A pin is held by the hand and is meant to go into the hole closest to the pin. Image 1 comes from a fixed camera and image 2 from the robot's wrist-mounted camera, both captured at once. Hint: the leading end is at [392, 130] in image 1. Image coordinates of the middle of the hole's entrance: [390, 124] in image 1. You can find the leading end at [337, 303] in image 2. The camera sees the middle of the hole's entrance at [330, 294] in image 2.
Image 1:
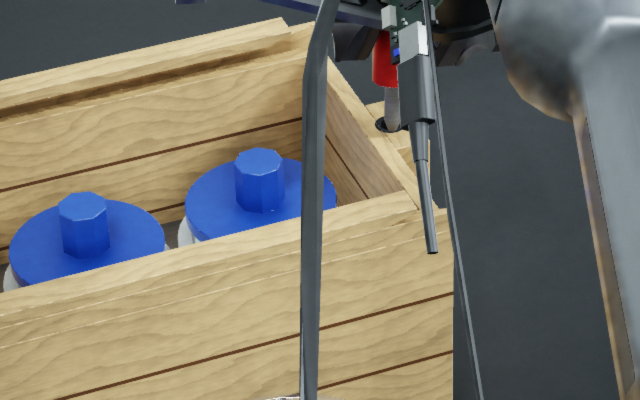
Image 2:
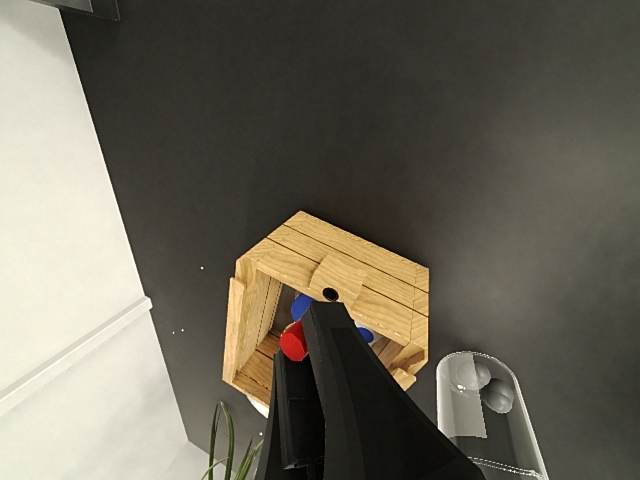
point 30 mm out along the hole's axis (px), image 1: [389, 52]
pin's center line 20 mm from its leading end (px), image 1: [393, 76]
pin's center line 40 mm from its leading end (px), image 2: [299, 339]
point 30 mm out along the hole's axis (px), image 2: [311, 330]
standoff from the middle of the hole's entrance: 1.9 mm
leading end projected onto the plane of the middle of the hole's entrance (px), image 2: [338, 301]
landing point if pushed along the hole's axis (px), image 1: [392, 134]

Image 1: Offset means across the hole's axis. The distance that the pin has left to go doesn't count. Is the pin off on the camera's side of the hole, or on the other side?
the camera's side

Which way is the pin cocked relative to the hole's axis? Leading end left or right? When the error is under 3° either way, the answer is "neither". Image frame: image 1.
neither

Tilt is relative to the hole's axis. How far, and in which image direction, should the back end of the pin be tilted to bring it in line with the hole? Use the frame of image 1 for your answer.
2.2° to the left

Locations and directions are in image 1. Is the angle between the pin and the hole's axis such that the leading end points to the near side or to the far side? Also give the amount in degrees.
near side, 15.2°

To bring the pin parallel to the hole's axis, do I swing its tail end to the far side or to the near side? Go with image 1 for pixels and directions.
near side

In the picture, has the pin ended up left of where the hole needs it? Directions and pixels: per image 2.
No

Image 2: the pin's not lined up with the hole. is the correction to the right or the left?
to the left
